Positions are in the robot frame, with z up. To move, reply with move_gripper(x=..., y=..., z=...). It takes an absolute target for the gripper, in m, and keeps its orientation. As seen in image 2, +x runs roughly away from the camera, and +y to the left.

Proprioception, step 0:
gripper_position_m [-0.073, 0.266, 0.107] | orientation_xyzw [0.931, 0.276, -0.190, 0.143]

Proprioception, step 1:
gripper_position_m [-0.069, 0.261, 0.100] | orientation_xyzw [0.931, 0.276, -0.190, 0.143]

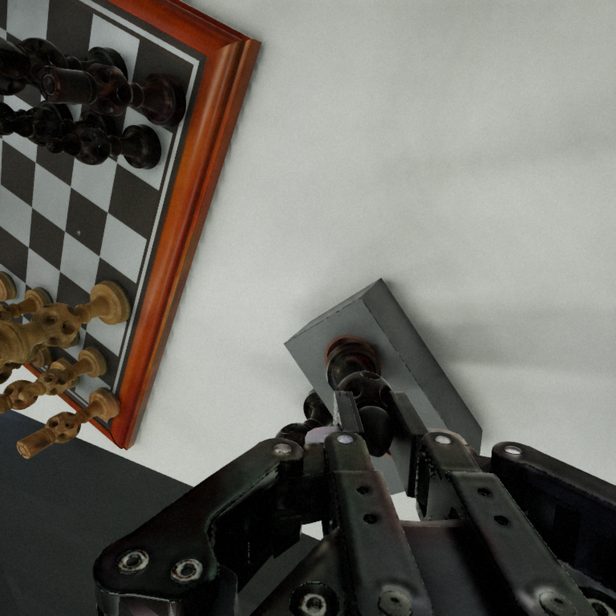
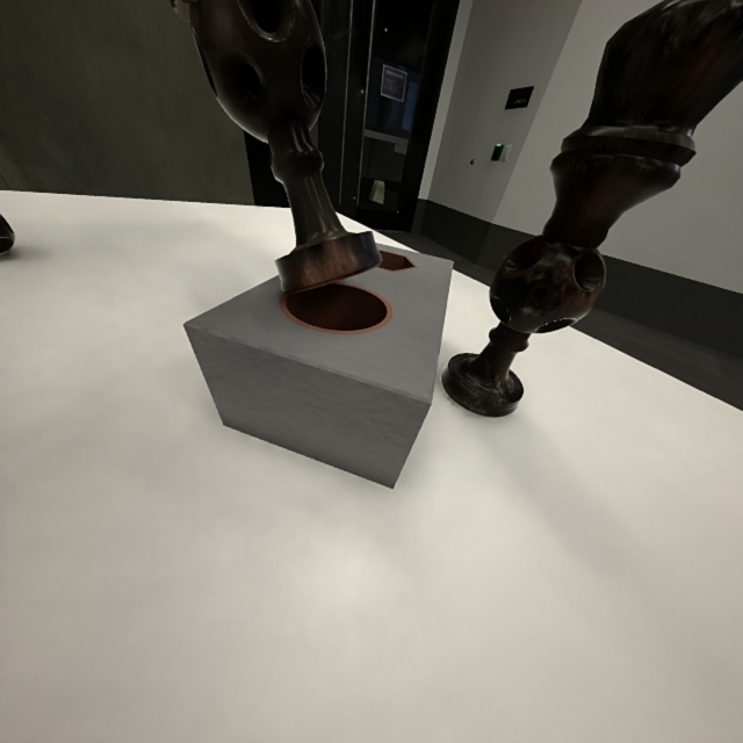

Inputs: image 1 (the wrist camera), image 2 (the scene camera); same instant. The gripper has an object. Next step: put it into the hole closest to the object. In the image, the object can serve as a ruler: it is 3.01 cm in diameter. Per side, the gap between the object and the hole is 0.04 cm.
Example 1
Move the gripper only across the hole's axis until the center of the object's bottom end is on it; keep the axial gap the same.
move_gripper(x=-0.071, y=0.259, z=0.100)
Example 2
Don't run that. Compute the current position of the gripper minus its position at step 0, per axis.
[0.004, -0.005, -0.007]
